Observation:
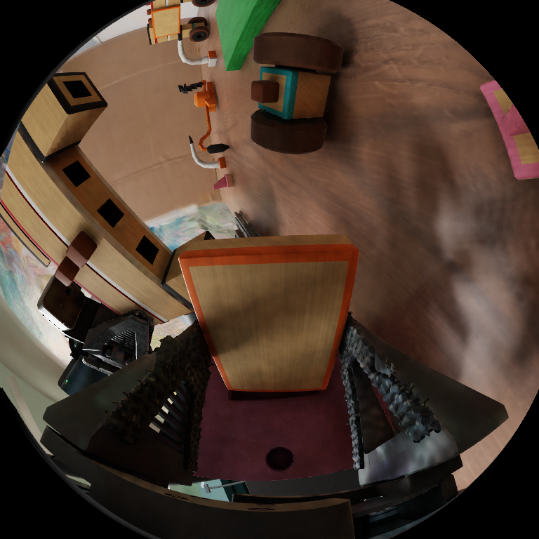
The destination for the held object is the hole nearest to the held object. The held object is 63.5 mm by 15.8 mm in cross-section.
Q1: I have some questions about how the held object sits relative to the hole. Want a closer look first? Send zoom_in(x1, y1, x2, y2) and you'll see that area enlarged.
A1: zoom_in(130, 210, 370, 450)
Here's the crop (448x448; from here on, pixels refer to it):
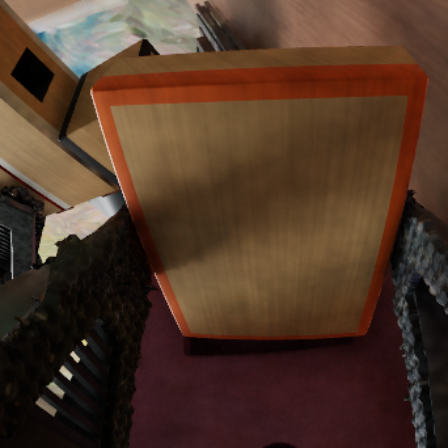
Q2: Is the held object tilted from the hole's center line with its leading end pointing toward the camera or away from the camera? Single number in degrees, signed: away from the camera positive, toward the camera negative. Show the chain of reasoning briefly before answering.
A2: Leading end at (274, 321)
50 mm back along its center line: (267, 229)
If it were straight, that would be at (265, 259)
The difference has a component of 31.9 px away from the camera
At about 3.44 px/mm, that's 31.9 / 3.44 = 9.3 mm
Its rear end leans asin(9.3 / 50) = 11° that way, so its leading end points toward the camera
=> -11
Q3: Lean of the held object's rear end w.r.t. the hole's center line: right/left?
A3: Right
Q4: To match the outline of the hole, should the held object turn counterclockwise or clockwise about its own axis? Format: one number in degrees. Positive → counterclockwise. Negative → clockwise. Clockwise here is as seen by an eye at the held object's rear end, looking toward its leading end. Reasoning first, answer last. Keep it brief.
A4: Across its leading end, its midline runs from (185, 318) to (364, 317)
Matched to the hole, that would run from (184, 324) to (362, 311)
So it's rolled about 5° clockwise
=> 5
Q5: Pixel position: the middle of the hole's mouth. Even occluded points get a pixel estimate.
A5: (268, 331)
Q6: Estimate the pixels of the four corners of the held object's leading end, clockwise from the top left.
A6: (189, 301), (361, 299), (367, 336), (182, 337)
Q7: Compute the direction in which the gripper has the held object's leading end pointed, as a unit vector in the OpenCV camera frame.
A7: [0.06, 0.87, 0.49]
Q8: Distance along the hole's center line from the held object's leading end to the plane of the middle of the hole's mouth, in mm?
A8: 12.3 mm
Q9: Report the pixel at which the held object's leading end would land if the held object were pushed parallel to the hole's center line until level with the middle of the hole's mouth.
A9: (275, 331)
